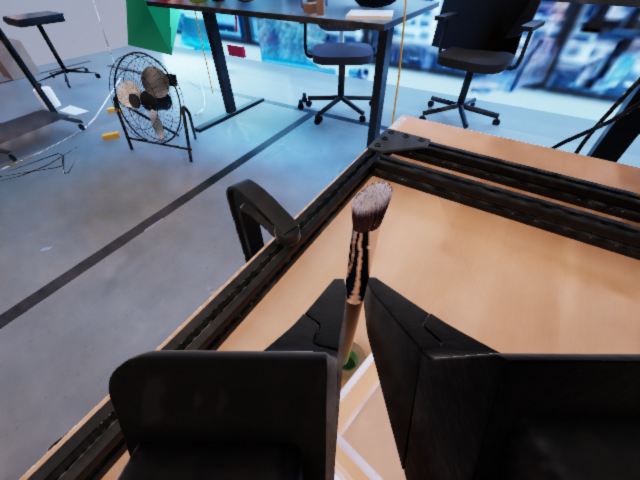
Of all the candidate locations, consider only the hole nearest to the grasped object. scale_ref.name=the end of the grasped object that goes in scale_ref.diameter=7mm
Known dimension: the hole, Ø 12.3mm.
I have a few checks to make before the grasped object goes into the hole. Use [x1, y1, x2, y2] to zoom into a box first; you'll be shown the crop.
[300, 310, 400, 410]
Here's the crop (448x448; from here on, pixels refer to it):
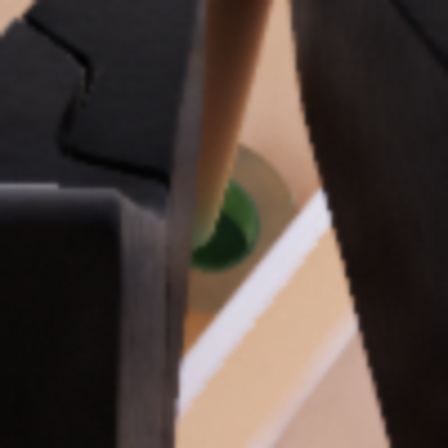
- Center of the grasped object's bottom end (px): x=189, y=226
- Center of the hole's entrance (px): x=209, y=221
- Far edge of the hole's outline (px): x=214, y=178
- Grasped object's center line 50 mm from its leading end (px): x=215, y=88
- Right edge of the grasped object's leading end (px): x=213, y=230
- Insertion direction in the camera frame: [0.02, 0.70, 0.72]
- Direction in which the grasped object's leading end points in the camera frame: [0.00, 0.62, 0.78]
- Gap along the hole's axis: 1.8 mm
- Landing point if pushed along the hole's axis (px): x=188, y=231
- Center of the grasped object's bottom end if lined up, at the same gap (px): x=210, y=215
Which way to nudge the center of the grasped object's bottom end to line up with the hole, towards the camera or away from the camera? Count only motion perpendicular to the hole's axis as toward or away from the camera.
Away
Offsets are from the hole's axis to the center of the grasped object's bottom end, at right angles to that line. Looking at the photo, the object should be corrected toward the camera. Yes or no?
No
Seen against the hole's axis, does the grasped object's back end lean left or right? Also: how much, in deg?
Right, 2°
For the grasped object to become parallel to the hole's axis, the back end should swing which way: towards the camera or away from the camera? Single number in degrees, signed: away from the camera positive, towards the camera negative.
6
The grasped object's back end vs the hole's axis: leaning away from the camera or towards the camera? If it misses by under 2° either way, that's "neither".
Towards
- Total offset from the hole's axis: 3.3 mm
